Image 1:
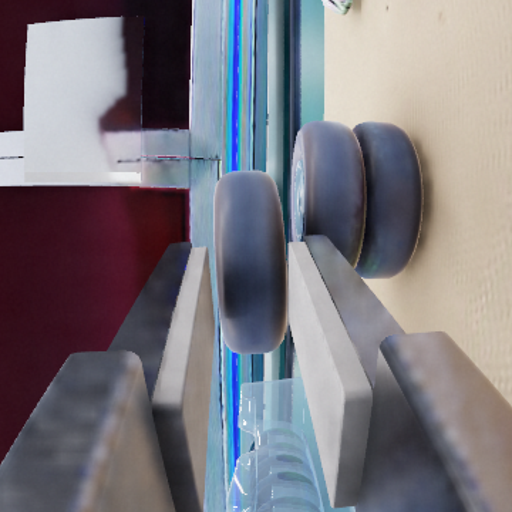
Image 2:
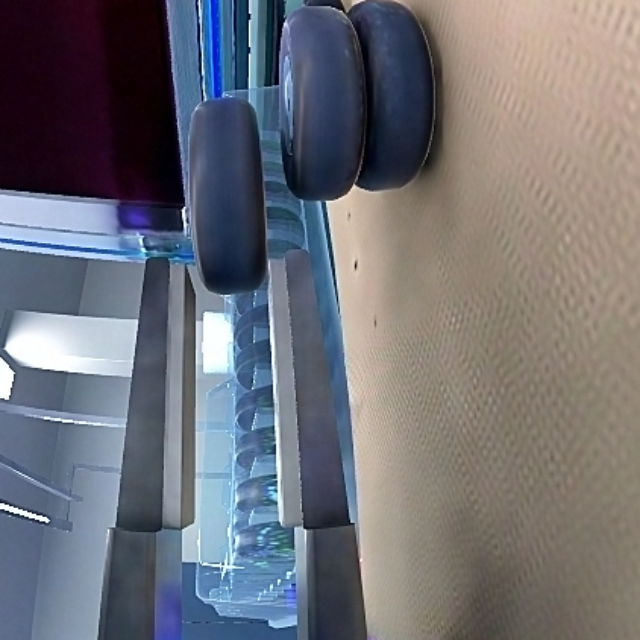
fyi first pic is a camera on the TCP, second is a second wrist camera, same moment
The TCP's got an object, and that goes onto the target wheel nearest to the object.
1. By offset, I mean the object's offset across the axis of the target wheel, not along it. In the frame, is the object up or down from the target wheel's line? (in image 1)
It's down from the line in the frame.
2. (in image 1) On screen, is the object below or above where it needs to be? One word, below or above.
below
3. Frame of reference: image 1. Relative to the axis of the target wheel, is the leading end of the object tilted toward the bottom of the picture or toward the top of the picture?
Up
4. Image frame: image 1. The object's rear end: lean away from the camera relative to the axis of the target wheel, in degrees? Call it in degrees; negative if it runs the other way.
-1
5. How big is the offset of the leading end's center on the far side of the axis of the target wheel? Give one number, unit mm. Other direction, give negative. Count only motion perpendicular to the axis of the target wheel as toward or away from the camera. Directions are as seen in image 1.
-12.7
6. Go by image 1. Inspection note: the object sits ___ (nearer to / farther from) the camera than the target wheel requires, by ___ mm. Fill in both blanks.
Nearer to, 12.7 mm
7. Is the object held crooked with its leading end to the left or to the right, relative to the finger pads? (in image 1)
Right
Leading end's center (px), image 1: (279, 261)
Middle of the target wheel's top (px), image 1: (296, 200)
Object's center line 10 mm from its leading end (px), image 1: (238, 263)
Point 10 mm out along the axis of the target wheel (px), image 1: (259, 200)
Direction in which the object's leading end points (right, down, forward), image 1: [1.00, -0.06, 0.03]
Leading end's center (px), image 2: (262, 194)
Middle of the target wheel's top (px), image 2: (284, 104)
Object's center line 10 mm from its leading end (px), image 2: (217, 196)
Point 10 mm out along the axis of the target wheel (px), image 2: (240, 105)
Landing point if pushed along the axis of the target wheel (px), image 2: (286, 193)
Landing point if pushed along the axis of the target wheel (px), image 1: (302, 261)
